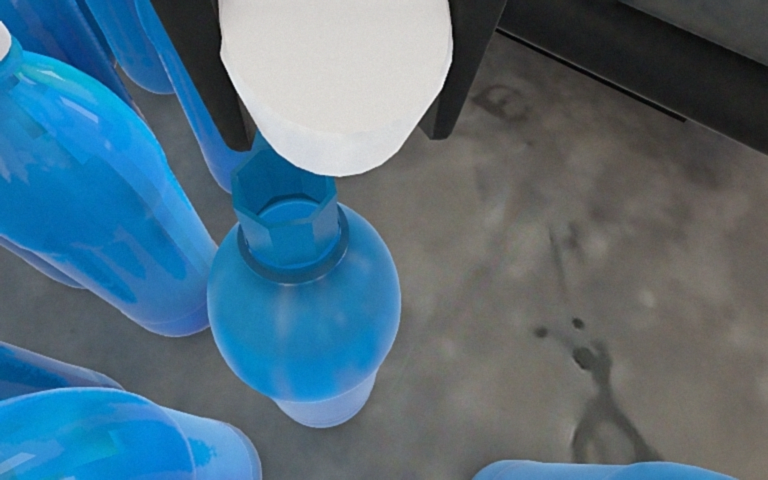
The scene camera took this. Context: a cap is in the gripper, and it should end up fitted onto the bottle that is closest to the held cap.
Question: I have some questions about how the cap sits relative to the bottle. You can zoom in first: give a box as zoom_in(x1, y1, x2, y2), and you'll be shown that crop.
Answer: zoom_in(170, 0, 560, 390)
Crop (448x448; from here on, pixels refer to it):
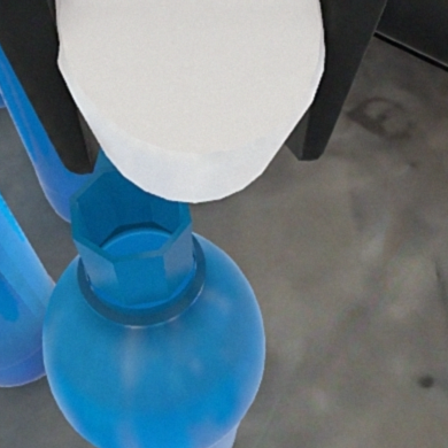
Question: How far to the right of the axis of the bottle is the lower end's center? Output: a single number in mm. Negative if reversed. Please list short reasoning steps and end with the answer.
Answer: Lower end at (190, 106), bottle at (130, 209)
Gap along the axis ≈ 27.3 mm
Pushed straight on, it lands at (192, 206)
Its miss has a component of 61.9 px to the right
Scale that way ≈ 4.9 px/mm
Offset = 61.9 / 4.9 = 12.6 mm
So: 12.6
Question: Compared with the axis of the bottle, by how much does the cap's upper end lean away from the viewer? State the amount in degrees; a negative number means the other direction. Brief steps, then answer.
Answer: If it were straight, the cap would be seen about 46° from end-on
It's seen about 21° from end-on
Its upper end leans 46 - 21 = 25° toward the viewer, so its lower end points away from the viewer
So: -25
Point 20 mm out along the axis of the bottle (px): (115, 140)
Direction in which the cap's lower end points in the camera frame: [-0.13, 0.02, 0.99]
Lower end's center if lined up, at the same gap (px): (108, 107)
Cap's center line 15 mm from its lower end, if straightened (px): (189, 17)
